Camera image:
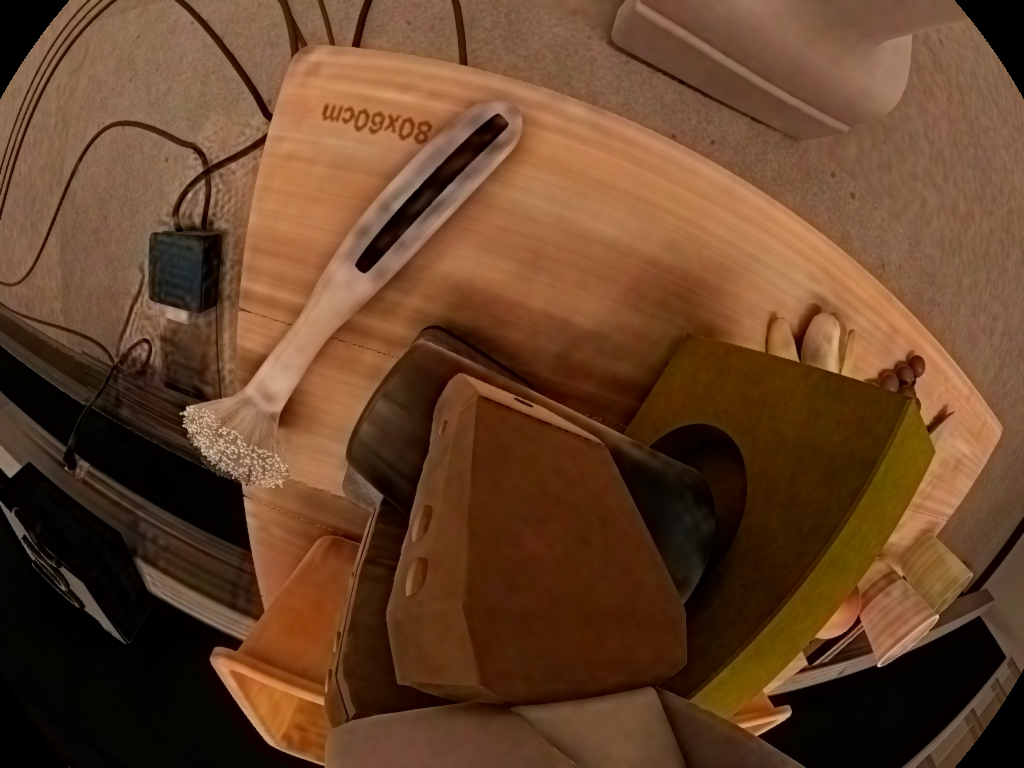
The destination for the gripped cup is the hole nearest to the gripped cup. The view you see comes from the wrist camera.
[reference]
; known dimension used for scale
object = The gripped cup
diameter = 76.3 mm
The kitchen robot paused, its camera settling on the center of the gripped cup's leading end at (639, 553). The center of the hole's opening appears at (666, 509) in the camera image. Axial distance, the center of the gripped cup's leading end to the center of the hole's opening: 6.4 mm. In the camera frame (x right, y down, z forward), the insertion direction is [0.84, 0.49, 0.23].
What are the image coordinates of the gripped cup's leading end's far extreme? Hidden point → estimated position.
(600, 530)
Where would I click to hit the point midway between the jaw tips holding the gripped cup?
(444, 445)
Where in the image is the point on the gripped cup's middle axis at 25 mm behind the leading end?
(587, 525)
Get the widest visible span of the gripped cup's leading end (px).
200 px
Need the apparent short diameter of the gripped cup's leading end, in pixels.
111 px
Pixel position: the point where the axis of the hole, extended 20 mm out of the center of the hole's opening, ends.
(630, 490)
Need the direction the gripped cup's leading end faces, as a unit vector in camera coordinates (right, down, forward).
[0.84, 0.53, 0.10]
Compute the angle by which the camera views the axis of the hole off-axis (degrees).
49°
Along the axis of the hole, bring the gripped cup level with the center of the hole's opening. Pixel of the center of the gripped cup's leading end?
(650, 558)
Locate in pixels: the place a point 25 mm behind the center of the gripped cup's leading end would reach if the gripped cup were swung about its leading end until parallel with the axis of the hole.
(588, 531)
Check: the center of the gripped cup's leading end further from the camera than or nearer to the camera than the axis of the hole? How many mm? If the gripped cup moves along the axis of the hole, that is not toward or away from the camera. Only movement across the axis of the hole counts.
nearer, 5 mm
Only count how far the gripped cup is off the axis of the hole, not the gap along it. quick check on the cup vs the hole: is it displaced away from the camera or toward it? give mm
toward the camera, 5 mm
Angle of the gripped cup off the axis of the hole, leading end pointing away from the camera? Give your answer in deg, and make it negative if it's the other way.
-7
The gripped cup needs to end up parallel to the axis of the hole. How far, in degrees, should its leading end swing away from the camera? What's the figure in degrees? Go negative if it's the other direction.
7
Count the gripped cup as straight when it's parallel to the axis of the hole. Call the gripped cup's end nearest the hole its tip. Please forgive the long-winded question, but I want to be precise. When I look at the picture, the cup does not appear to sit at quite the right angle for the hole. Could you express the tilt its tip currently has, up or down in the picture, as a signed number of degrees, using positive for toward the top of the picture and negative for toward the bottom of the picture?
-3°
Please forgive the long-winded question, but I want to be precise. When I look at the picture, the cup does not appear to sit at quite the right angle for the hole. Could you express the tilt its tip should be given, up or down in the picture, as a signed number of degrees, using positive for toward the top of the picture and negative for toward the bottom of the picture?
+3°
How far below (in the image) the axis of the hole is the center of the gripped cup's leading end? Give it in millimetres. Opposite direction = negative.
20
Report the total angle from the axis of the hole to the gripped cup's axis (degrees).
8°
